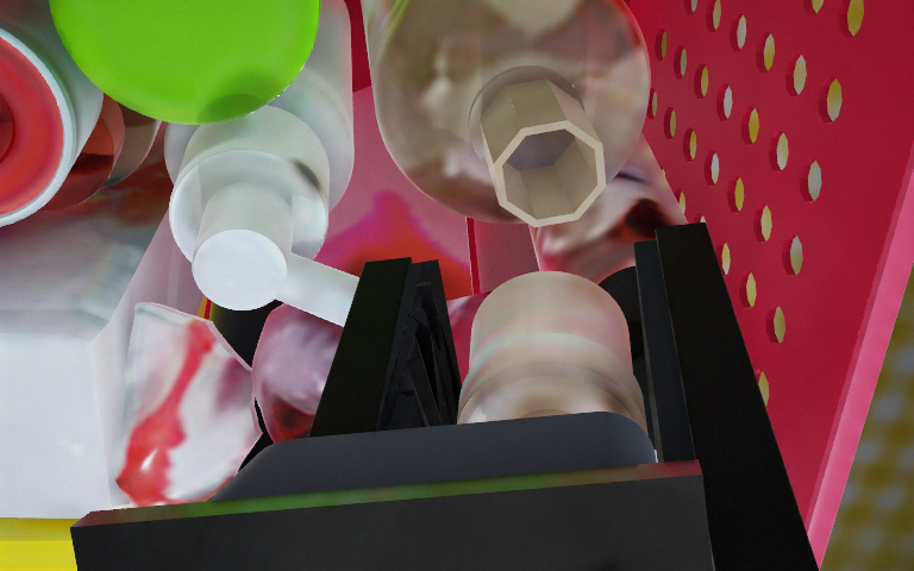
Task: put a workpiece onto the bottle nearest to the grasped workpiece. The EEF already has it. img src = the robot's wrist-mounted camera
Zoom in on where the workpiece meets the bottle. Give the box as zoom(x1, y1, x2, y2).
zoom(370, 81, 860, 571)
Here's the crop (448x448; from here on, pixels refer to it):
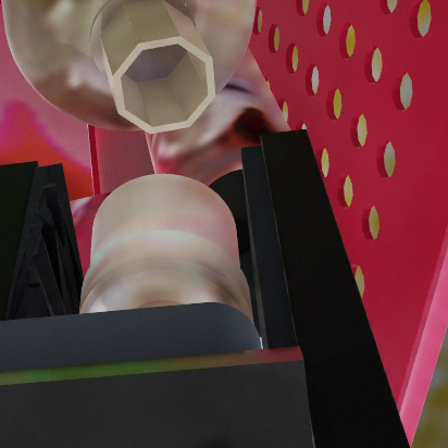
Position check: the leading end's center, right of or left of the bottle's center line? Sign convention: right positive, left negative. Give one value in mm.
-9.0
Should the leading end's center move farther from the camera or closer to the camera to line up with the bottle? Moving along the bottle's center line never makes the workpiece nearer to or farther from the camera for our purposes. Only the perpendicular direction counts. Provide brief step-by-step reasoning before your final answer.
Leading end at (164, 236), bottle at (165, 87)
Gap along the axis ≈ 31.9 mm
Pushed straight on, it lands at (136, 148)
Its miss has a component of 47.7 px farther from the camera
Scale that way ≈ 4.71 px/mm
Offset = 47.7 / 4.71 = 10.1 mm
Answer: Closer
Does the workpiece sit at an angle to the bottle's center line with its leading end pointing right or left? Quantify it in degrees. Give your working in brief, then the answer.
Leading end at (164, 236)
10 mm back along its center line: (162, 271)
If it were straight, that would be at (174, 271)
The difference has a component of 11.5 px left
At about 6.44 px/mm, that's 11.5 / 6.44 = 1.8 mm
Its tail end leans asin(1.8 / 10) = 10° that way, so its leading end points right
Answer: 10° right
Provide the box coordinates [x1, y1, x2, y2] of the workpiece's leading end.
[92, 174, 236, 295]
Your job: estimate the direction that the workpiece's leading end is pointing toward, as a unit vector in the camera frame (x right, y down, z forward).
[0.10, -0.49, 0.86]
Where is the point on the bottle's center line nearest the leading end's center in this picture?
(198, 168)
